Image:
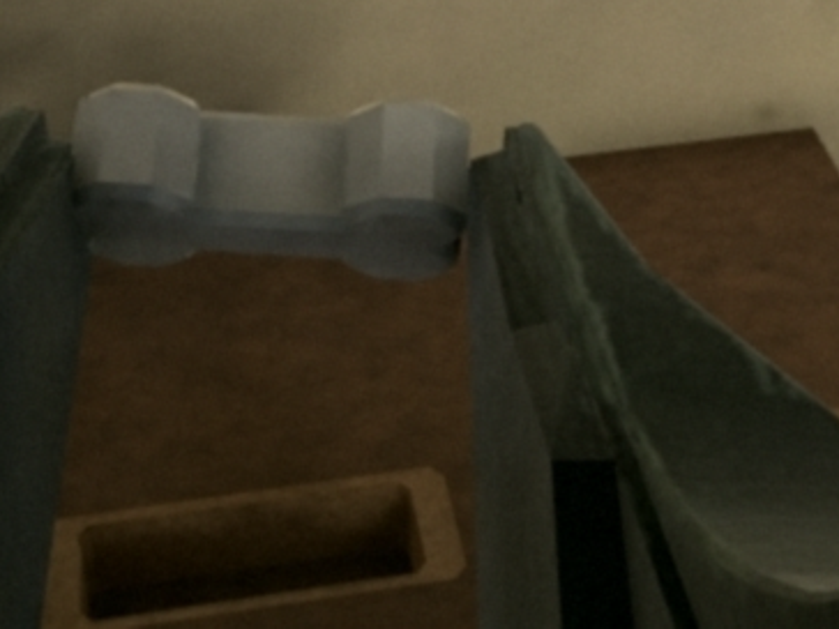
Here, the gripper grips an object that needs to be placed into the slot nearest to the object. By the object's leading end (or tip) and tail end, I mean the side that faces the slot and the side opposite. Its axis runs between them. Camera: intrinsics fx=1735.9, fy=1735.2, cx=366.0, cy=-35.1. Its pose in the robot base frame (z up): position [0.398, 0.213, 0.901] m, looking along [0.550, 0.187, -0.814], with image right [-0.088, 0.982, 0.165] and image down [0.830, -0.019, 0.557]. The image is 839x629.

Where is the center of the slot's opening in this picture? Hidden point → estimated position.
[250, 548]

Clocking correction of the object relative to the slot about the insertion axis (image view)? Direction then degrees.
CCW 12 deg

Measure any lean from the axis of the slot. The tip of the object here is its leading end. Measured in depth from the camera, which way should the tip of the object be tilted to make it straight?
Toward the camera

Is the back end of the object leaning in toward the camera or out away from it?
toward

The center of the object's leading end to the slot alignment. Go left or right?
Left

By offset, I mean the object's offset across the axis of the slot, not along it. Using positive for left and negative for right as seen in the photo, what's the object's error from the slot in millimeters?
-4.0 mm

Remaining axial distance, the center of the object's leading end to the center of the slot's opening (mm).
36.5 mm

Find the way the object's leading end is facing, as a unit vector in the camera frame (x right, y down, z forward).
[-0.02, 0.49, 0.87]

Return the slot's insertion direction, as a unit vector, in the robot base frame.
[1.00, 0.10, 0.00]

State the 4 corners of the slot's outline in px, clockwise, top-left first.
[77, 526], [407, 479], [429, 571], [80, 623]

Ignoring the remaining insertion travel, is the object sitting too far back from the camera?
Yes.

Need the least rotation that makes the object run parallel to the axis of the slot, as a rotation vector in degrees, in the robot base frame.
[3, -26, -3]

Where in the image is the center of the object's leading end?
[274, 222]

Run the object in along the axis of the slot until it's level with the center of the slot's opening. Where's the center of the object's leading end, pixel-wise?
[288, 493]

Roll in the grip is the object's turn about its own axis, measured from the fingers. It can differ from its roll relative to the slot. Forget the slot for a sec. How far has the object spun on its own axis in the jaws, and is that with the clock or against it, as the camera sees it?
2 degrees with the clock

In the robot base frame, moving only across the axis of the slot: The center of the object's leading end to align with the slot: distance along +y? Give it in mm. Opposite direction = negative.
-4.4

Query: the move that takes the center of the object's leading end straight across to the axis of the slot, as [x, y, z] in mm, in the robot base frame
[0.4, -4.4, 5.9]
